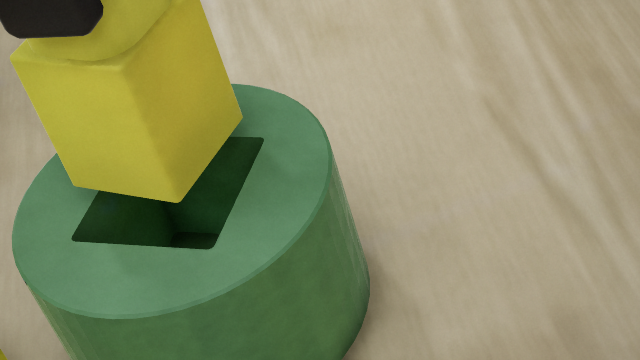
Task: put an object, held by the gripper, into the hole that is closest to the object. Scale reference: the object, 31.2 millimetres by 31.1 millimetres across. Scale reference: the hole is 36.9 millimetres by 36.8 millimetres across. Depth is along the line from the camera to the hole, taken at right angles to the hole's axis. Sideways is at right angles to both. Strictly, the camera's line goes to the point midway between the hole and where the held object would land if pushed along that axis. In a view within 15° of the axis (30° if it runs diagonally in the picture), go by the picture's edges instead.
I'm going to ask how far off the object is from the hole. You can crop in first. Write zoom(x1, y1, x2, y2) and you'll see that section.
zoom(10, 0, 350, 340)
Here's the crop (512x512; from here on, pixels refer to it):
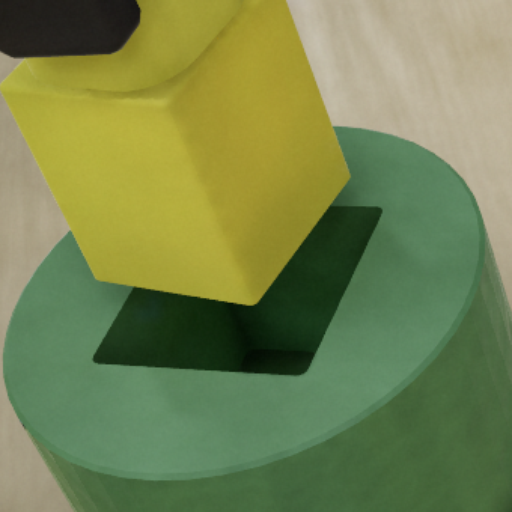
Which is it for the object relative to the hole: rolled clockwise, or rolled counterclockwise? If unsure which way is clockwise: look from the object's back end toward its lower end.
Clockwise
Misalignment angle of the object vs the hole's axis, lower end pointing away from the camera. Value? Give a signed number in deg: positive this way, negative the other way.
-2
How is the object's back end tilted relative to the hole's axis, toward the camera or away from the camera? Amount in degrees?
Away, 2°
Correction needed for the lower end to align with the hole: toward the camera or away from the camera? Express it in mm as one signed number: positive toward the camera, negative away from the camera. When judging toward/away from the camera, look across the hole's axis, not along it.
8
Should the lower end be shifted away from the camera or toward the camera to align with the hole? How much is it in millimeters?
Toward, 8 mm
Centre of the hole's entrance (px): (239, 283)
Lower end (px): (224, 227)
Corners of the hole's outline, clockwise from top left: (183, 202), (385, 206), (305, 376), (89, 363)
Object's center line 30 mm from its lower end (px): (157, 74)
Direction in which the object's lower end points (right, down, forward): [0.24, 0.74, 0.63]
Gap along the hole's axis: 6 mm
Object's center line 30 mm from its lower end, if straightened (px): (158, 76)
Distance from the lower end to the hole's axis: 8 mm
